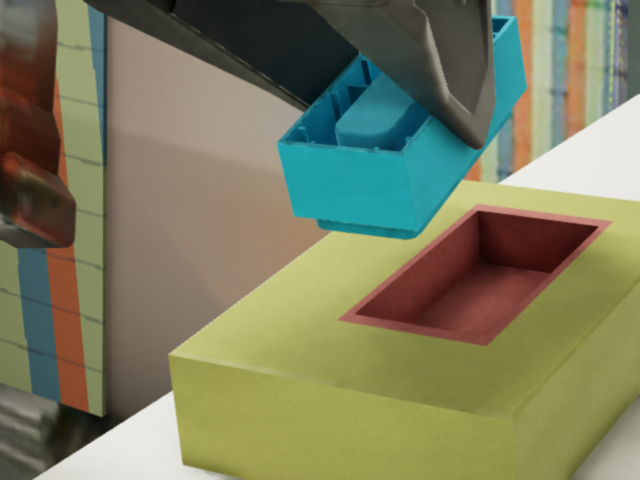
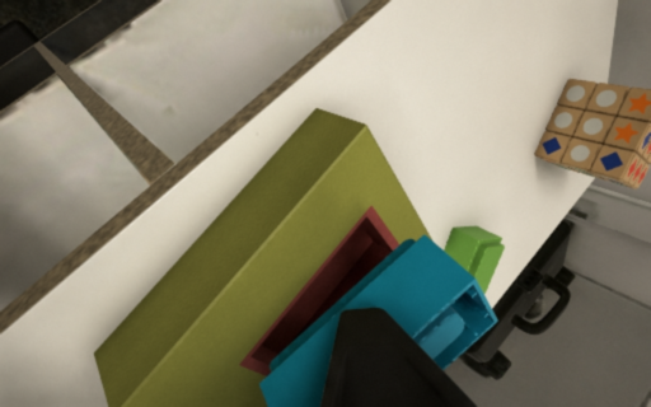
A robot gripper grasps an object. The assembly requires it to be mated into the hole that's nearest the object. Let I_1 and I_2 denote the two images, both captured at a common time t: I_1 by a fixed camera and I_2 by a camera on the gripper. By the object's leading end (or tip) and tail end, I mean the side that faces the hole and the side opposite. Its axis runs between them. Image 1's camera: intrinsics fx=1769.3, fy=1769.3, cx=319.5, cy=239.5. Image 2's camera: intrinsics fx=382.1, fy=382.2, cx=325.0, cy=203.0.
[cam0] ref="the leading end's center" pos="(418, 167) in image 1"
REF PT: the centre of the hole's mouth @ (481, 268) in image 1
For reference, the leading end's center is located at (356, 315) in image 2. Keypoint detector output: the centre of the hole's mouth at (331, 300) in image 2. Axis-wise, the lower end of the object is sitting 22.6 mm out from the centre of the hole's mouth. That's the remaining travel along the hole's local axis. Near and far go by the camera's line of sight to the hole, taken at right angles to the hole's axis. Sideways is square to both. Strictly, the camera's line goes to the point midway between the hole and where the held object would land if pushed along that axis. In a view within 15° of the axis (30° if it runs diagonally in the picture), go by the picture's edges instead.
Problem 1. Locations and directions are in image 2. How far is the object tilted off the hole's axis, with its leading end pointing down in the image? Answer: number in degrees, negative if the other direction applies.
-11.6

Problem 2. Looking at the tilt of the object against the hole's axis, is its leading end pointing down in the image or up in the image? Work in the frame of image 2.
Up

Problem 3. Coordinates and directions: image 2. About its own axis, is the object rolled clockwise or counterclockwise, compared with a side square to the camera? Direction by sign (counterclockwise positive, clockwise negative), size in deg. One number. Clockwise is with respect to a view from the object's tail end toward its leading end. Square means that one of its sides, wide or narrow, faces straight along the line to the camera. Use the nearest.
8.6

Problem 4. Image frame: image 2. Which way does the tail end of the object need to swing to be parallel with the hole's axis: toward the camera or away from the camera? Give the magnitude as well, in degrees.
Away, 0.4°

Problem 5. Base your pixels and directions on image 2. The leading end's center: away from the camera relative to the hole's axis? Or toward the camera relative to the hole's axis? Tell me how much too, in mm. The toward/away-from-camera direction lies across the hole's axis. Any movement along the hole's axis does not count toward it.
Toward, 16.4 mm

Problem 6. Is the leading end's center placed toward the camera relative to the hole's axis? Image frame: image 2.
Yes

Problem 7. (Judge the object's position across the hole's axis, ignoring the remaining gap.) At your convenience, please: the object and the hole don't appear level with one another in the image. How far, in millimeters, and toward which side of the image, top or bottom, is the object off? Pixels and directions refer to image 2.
Toward the top, 1.9 mm

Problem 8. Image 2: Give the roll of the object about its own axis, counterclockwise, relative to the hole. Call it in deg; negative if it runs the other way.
0.9
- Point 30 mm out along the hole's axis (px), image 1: (475, 148)
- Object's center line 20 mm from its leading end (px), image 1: (403, 93)
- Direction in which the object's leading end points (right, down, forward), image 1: [0.19, 0.83, 0.53]
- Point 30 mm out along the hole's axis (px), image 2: (387, 350)
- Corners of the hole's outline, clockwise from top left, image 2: (366, 216), (396, 255), (299, 378), (250, 356)
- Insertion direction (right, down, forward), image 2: [-0.61, -0.37, 0.70]
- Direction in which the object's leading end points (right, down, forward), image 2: [-0.46, -0.51, 0.73]
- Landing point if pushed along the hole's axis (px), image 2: (314, 279)
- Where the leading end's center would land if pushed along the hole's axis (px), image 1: (424, 255)

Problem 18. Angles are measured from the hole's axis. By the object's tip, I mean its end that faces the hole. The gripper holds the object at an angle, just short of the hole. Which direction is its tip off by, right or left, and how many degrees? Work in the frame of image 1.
Right, 5.9 degrees

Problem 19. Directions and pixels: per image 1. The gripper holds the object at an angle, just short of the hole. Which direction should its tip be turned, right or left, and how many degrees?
Left, 5.9 degrees
